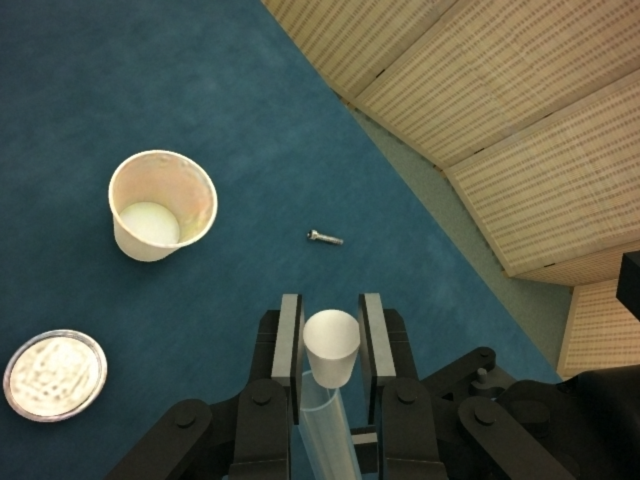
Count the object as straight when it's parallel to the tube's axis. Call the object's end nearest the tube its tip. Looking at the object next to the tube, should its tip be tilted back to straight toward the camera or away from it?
Its tip should be tilted back toward the camera.
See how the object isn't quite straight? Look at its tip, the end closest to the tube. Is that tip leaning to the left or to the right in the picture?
Left
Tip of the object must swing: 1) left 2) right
2
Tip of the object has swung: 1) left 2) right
1
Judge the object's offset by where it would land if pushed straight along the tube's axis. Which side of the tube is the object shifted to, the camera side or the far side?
The camera side, 2.5 mm.
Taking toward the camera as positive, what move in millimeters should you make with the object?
-2.5 mm
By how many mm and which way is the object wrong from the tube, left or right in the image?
9.1 mm right
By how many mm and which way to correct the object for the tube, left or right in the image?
9.1 mm left
